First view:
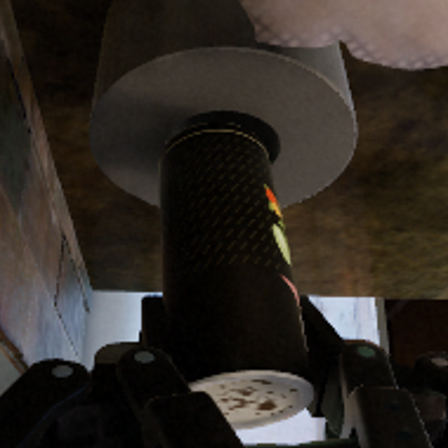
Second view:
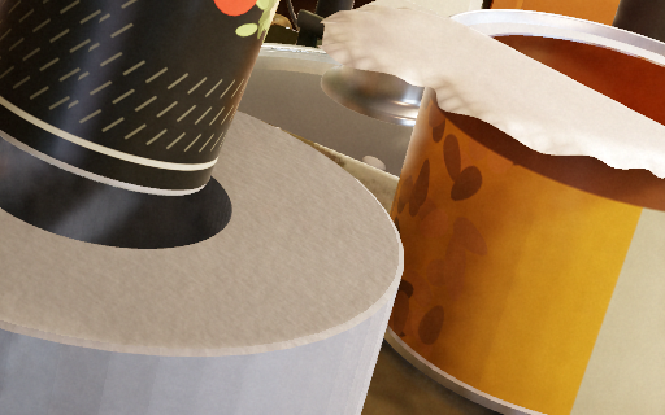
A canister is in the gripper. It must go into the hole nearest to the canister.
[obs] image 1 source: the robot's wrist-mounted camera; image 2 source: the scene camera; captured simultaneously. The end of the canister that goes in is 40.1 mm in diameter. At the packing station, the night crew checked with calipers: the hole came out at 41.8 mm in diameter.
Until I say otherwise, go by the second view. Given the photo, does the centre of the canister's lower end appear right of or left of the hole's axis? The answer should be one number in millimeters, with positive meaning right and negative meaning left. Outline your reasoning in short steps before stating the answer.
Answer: Leading end at [88, 138], hole at [102, 183]
Gap along the axis ≈ 6.6 mm
Pushed straight in, it lands at [81, 176]
Its miss has a component of 22.7 px left
Scale that way ≈ 6.46 px/mm
Offset = 22.7 / 6.46 = 3.5 mm
So: -3.5
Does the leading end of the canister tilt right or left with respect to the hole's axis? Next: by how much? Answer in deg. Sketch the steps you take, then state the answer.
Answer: Leading end at [88, 138]
20 mm back along its center line: [133, 20]
If it were straight, that would be at [111, 18]
The difference has a component of 21.3 px right
At about 6.71 px/mm, that's 21.3 / 6.71 = 3.2 mm
Its tail end leans asin(3.2 / 20) = 9° that way, so its leading end points left
So: Left, 9 deg
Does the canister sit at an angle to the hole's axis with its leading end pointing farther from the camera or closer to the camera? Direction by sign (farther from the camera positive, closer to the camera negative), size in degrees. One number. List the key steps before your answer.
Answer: If it were straight, the canister would be seen about 67° from end-on
It's seen about 73° from end-on
Its tail end leans 73 - 67 = 6° farther from the camera, so its leading end points closer to the camera
So: -6
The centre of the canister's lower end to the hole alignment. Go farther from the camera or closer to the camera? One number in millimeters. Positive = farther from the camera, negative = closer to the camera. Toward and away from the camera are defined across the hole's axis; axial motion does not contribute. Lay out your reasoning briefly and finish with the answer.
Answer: The second view: leading end at [88, 138], hole at [102, 183]
The first view: leading end at [213, 163], hole at [223, 148]
Let g be the gap along the axis, d the offset away from the second view's camera, and s the offset to the right in the second view
s ≈ -3.5 mm
In the second view it looks 6.5 mm out along the axis: 0.91 g + 0.42 d = 6.5
In the first view it looks 5.3 mm out along the axis: 0.79 g - 0.56 d - 0.25 s = 5.3
Solving: g = 6.5 mm, d = 1.3 mm
So: -1.3
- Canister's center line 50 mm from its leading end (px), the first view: [229, 278]
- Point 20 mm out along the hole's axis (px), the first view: [224, 194]
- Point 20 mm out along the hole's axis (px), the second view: [126, 66]
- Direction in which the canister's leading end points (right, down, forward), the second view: [-0.38, 0.88, 0.27]
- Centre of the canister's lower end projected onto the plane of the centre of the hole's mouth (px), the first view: [213, 148]
